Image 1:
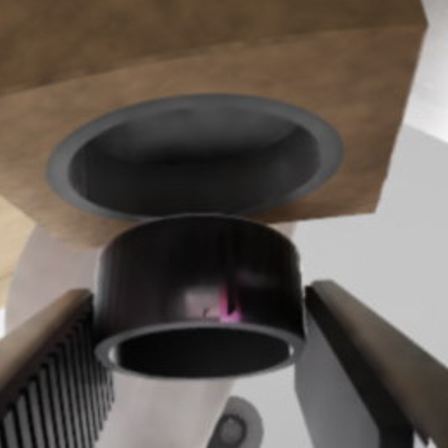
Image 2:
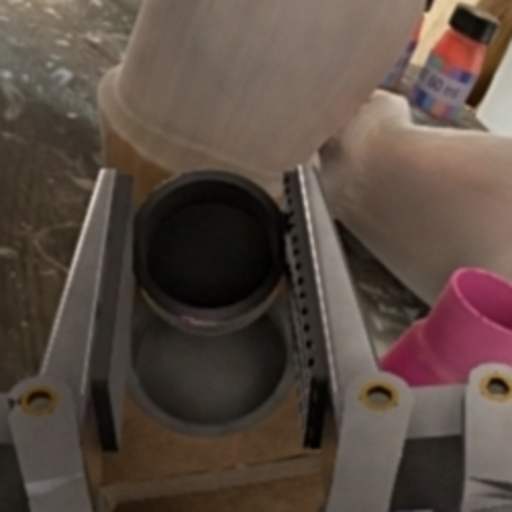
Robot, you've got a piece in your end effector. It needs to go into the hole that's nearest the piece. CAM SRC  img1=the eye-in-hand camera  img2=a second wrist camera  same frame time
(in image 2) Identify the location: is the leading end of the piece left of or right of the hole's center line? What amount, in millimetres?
4.1 mm right
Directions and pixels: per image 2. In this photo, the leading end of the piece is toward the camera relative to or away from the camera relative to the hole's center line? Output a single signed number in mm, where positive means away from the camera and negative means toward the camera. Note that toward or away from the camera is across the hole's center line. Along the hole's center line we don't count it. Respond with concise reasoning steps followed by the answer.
Image 2: leading end at (210, 264), hole at (209, 348)
Image 1: leading end at (198, 259), hole at (195, 172)
Let g be the gap along the axis, d the offset away from image 2's camera, and s the offset to the right in image 2
s ≈ 4.1 mm
In image 2 it looks 19.7 mm out along the axis: 0.32 g + 0.95 d - 0.03 s = 19.7
In image 1 it looks 15.1 mm out along the axis: 0.91 g + 0.41 d + 0.07 s = 15.1
Solving: g = 8.1 mm, d = 18.1 mm
Answer: 18.1
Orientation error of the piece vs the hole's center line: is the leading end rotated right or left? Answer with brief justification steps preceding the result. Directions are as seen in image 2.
Leading end at (210, 264)
10 mm back along its center line: (209, 252)
If it were straight, that would be at (207, 246)
The difference has a component of 1.3 px right
At about 4.38 px/mm, that's 1.3 / 4.38 = 0.3 mm
Its rear end leans asin(0.3 / 10) = 2° that way, so its leading end points left
Answer: Left
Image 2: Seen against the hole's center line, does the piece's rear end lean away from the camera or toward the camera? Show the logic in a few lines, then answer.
If it were straight, the piece would be seen about 24° from end-on
It's seen about 16° from end-on
Its rear end leans 24 - 16 = 8° toward the camera, so its leading end points away from the camera
Answer: Toward
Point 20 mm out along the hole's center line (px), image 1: (206, 302)
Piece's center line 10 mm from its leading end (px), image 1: (199, 314)
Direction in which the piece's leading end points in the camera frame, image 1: [-0.04, -0.96, 0.28]
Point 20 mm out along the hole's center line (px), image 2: (202, 320)
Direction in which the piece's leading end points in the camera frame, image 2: [0.04, 0.42, 0.91]
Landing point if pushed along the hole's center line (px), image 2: (212, 277)
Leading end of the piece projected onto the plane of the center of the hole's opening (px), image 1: (195, 216)
